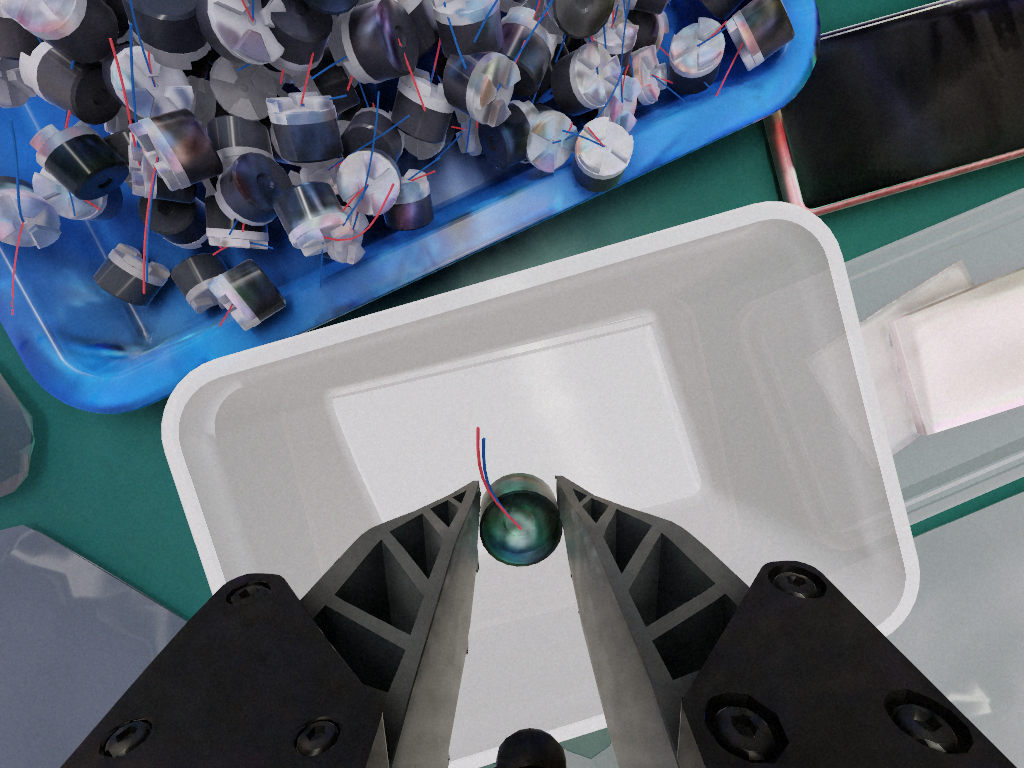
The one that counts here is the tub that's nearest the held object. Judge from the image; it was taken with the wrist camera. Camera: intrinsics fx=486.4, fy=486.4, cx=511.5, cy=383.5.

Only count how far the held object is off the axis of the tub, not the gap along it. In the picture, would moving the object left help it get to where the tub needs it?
No

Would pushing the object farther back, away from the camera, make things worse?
No

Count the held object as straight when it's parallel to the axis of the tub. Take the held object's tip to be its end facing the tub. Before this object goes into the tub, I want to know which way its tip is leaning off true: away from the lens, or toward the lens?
Toward the lens

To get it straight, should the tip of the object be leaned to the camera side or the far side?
Lean it 9.0° to the far side.
